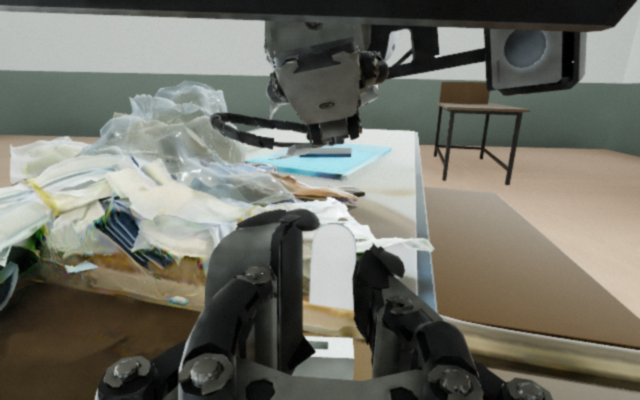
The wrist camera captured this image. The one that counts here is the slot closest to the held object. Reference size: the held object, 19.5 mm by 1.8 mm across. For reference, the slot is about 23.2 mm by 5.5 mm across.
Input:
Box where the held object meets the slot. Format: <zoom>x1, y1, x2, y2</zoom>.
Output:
<zoom>250, 160, 490, 400</zoom>
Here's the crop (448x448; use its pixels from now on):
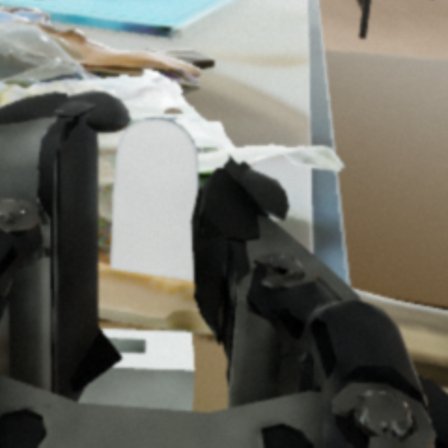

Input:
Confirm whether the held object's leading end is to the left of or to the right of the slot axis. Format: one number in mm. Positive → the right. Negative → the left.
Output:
+12.1

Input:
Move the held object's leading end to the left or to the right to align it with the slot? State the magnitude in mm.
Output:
12.1 mm left
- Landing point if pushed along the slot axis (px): (149, 371)

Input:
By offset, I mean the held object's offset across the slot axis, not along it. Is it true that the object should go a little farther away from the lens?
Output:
Yes
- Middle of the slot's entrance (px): (99, 344)
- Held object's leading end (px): (152, 273)

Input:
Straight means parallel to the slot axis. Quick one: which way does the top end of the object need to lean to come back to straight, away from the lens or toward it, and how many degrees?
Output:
Toward the lens, 3°

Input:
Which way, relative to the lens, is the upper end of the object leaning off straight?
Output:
Away from the lens
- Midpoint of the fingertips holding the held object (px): (154, 199)

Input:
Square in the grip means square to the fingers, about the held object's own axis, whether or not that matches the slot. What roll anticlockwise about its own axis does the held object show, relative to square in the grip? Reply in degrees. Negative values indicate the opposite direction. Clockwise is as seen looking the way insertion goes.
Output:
-12
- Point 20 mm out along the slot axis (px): (100, 275)
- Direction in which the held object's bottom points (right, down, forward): [-0.03, 0.97, 0.25]

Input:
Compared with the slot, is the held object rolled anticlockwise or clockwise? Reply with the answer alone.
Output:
Clockwise

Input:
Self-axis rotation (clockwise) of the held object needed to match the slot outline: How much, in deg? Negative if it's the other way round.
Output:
-12
